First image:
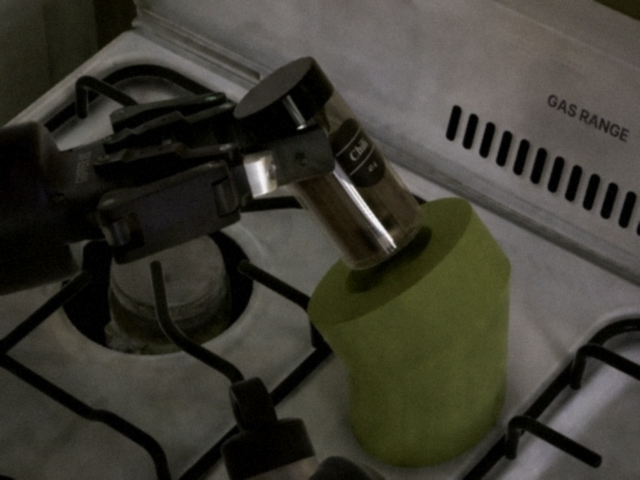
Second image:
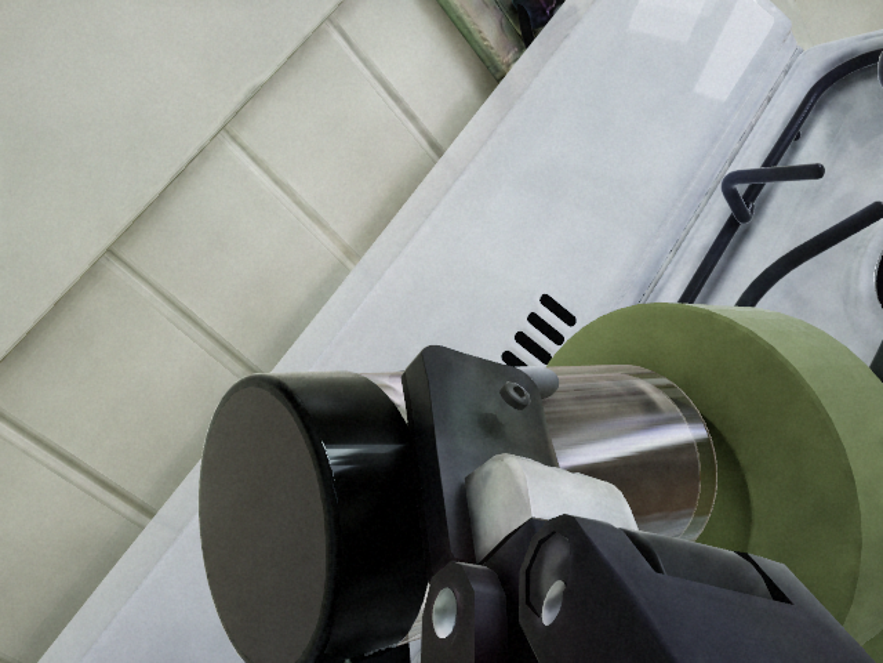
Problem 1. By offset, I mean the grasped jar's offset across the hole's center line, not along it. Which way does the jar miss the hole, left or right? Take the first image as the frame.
right
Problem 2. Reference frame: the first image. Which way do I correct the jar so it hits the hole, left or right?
left
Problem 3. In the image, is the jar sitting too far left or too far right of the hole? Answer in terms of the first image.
Right
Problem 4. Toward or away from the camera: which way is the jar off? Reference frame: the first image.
Toward the camera
